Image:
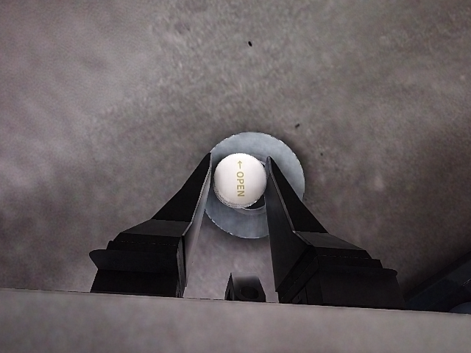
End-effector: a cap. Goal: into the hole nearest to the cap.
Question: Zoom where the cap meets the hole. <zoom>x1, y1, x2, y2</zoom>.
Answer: <zoom>160, 120, 290, 250</zoom>
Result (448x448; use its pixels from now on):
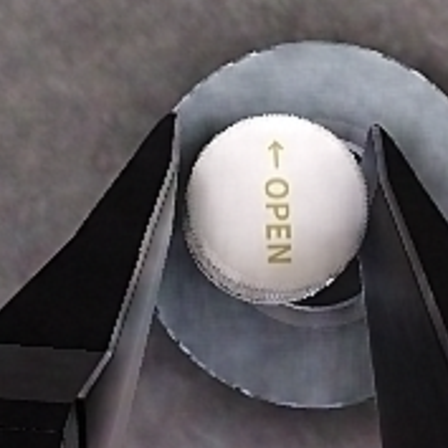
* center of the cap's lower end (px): (269, 219)
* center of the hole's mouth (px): (316, 222)
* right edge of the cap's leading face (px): (353, 221)
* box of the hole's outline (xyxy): [229, 135, 404, 310]
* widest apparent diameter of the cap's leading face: 170 px
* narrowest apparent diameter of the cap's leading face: 165 px
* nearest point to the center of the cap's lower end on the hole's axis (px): (319, 222)
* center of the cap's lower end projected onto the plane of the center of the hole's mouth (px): (268, 220)
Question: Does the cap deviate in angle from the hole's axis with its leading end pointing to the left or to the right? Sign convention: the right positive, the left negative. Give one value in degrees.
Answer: -5
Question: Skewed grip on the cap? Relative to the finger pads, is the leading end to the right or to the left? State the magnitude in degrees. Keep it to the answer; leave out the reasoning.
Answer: 0°
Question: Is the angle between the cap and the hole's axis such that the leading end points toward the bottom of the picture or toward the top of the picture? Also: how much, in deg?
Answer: down, 10°
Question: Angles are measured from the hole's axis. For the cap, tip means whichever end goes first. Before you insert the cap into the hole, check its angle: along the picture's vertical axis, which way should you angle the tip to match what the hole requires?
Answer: Up
